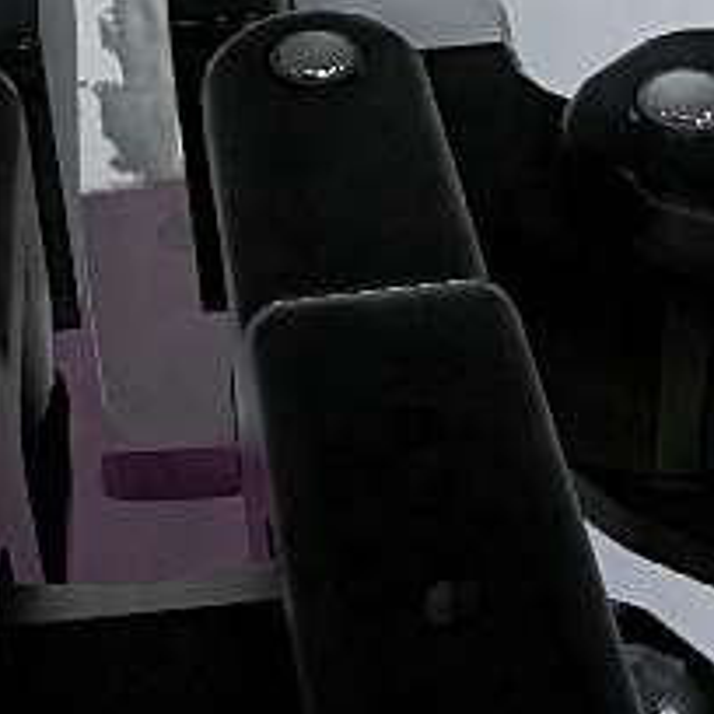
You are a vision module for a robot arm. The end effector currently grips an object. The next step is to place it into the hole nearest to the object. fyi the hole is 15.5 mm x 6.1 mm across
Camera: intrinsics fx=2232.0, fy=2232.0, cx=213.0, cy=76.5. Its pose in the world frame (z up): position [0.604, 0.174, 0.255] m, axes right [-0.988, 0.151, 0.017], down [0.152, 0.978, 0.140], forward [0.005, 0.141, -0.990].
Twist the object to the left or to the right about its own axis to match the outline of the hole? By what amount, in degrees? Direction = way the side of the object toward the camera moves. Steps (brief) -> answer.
Across its leading end, its midline runs from [132, 441] to [230, 436]
Matched to the hole, that would run from [132, 441] to [230, 436]
So it's rolled about 0°
Answer: 0°
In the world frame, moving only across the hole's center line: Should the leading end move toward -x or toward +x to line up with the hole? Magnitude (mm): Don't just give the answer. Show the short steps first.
Move to the right ≈ 0.1 mm, along [-1.00, 0.04, -0.03]
Move away from the viewer ≈ 2.2 mm, along [0.01, -0.49, -0.87]
x: 0.1 × -1.0 + 2.2 × 0.01 = -0.1 mm
Answer: -x, 0.1 mm
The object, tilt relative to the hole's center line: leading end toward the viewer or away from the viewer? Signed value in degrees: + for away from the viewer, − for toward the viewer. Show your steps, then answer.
If it were straight, the object would be seen about 43° from end-on
It's seen about 42° from end-on
Its rear end leans 43 - 42 = 1° toward the viewer, so its leading end points away from the viewer
Answer: 1
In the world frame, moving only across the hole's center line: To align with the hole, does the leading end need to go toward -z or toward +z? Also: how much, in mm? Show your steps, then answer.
Move to the right ≈ 0.1 mm, along [-1.00, 0.04, -0.03]
Move away from the viewer ≈ 2.2 mm, along [0.01, -0.49, -0.87]
z: 0.1 × -0.03 + 2.2 × -0.87 = -1.9 mm
Answer: -z, 1.9 mm
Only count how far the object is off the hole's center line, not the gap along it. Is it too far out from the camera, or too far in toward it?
Too far in toward the camera, 2.2 mm.
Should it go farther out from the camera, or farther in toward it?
Farther out from the camera, 2.2 mm.
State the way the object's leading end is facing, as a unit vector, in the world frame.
[0.05, 0.86, -0.51]
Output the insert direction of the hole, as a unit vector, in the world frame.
[0.05, 0.87, -0.49]
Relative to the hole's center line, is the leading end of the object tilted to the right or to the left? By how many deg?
0°
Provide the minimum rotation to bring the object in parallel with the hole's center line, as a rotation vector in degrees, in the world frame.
[1, 0, 0]
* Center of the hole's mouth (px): [186, 474]
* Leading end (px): [181, 438]
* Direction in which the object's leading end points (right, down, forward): [0.07, 0.78, 0.62]
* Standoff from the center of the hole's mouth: 6.8 mm
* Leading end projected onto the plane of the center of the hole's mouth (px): [187, 492]
